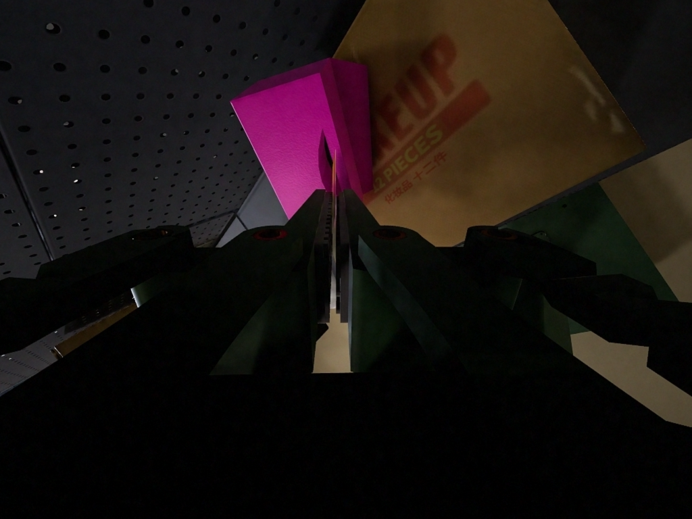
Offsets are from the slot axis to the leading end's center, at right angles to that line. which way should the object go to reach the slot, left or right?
left
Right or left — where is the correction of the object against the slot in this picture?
Left
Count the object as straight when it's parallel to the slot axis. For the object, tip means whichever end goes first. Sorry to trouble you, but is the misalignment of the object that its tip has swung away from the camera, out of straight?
No
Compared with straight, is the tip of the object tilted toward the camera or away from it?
The tip is tilted 5° toward the camera.
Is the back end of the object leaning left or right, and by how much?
Right, 5°
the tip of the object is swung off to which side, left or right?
left
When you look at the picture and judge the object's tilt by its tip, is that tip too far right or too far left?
The tip is too far left.
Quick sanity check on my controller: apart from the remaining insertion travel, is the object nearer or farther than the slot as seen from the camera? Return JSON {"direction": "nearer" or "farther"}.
{"direction": "farther"}
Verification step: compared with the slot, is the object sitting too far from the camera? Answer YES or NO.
YES
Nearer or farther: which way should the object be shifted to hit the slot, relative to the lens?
Nearer
